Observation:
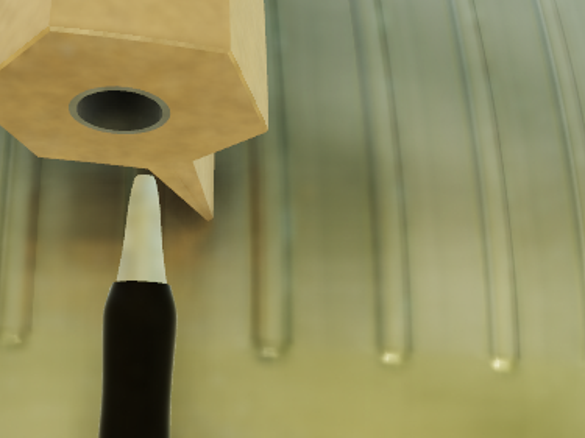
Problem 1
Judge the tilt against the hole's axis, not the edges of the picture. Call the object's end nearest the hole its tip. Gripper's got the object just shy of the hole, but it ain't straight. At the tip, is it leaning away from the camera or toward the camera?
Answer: Toward

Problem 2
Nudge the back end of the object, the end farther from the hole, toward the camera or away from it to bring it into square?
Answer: Toward the camera

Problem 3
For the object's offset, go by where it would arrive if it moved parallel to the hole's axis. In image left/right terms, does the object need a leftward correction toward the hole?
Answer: Yes

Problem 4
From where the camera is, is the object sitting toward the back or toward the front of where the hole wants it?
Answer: front
